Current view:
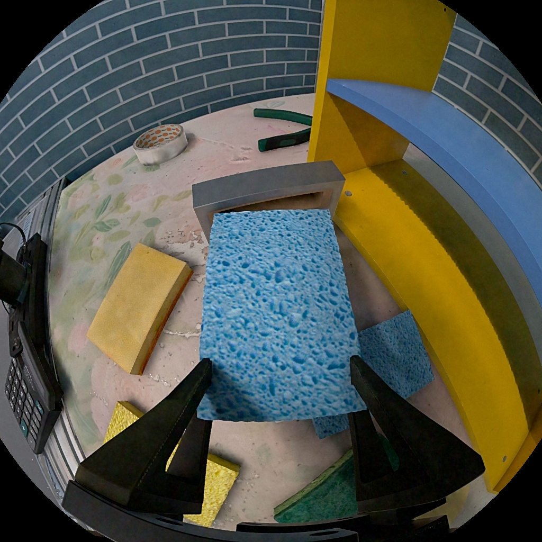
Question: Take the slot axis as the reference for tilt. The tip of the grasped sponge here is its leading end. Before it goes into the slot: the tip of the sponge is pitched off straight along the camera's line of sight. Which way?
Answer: Away from the lens

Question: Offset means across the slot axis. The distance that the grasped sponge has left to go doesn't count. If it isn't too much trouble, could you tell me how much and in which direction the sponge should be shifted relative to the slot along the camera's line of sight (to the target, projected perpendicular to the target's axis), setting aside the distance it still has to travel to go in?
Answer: 4.6 mm away from the camera

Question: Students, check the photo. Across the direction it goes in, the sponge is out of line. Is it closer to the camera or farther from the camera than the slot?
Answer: Closer

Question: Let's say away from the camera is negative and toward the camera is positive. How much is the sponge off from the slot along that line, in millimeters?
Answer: +4.6 mm

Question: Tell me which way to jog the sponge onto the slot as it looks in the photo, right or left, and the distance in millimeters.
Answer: Right, 3.5 millimeters

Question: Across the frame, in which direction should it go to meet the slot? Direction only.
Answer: right

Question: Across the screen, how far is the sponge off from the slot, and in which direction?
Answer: 3.5 mm to the left

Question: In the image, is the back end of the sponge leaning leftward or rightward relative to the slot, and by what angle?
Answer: Leftward, 11.6°

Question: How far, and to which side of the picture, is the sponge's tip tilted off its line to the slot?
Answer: 11.6° to the right

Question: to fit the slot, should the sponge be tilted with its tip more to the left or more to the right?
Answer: left
